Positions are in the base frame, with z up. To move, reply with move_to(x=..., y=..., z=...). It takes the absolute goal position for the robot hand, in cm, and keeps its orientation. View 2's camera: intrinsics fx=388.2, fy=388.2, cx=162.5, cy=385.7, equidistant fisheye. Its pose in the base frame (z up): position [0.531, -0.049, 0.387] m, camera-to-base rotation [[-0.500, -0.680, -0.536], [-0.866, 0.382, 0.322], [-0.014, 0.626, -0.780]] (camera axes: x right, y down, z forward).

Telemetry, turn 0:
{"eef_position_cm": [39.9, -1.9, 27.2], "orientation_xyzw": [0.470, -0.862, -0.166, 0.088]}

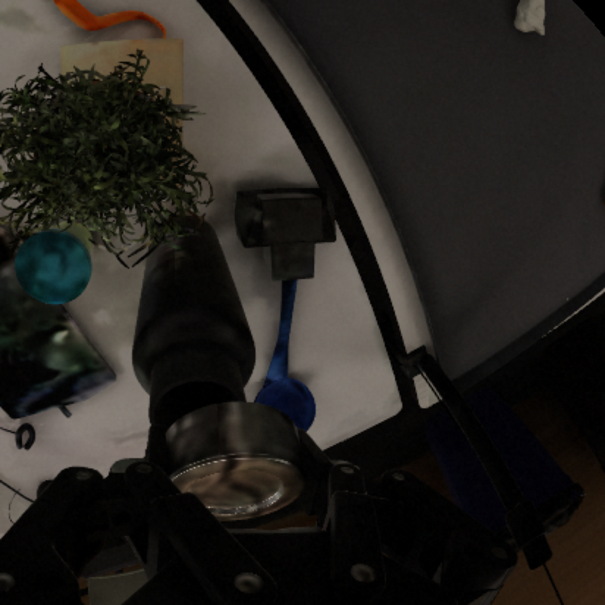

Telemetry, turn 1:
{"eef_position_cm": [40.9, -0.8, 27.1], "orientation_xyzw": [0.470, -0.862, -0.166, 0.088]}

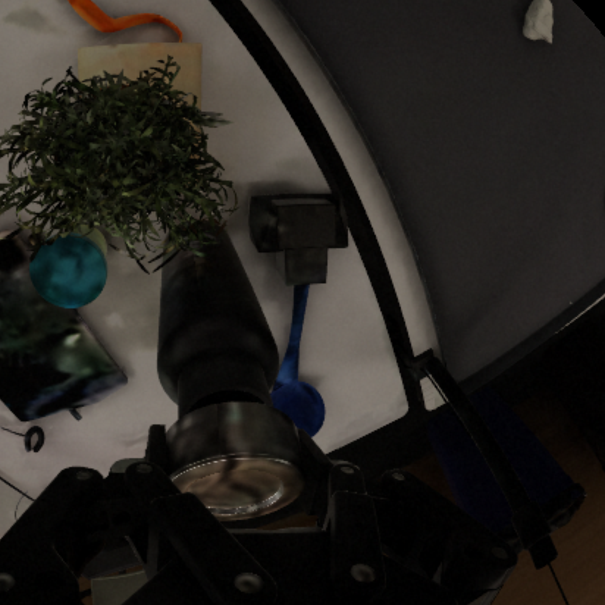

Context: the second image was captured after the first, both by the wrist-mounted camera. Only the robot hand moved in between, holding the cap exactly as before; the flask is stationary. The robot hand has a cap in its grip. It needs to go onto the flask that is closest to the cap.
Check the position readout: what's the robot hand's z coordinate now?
27.1
